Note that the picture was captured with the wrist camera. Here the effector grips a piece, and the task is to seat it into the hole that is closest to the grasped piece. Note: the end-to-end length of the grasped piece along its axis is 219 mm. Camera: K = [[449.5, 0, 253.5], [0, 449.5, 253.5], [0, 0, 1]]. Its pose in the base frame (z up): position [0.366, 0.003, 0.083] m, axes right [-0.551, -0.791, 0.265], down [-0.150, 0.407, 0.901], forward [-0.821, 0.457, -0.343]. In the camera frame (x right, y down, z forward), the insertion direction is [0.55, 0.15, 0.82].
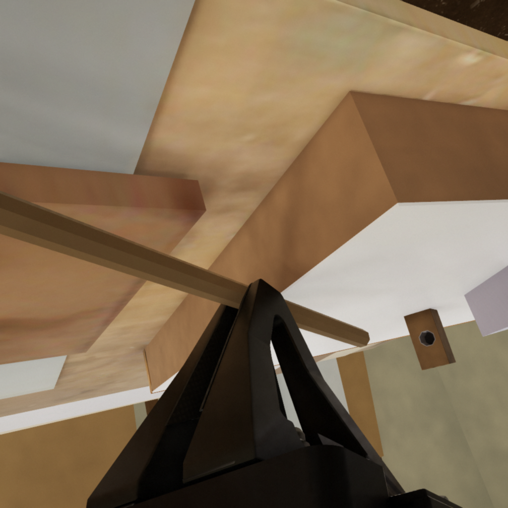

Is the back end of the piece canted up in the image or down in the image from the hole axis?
Up

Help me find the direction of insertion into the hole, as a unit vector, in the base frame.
[-1.00, 0.00, 0.00]

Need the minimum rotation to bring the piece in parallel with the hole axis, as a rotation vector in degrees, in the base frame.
[0, -11, -3]

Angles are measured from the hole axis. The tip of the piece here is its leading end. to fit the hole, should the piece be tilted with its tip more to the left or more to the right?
left

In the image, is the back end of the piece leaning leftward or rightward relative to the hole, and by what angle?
Leftward, 6°

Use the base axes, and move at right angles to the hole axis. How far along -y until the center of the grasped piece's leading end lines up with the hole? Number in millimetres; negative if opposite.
2.9

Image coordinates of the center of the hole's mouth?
(427, 338)

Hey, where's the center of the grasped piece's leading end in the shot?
(361, 338)

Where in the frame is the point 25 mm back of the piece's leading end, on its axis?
(336, 329)

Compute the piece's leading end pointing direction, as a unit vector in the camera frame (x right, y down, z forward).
[0.63, 0.30, 0.72]

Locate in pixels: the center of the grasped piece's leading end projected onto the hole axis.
(367, 339)

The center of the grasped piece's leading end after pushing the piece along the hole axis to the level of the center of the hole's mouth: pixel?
(422, 337)

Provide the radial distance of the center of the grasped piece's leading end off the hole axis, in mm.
3.2
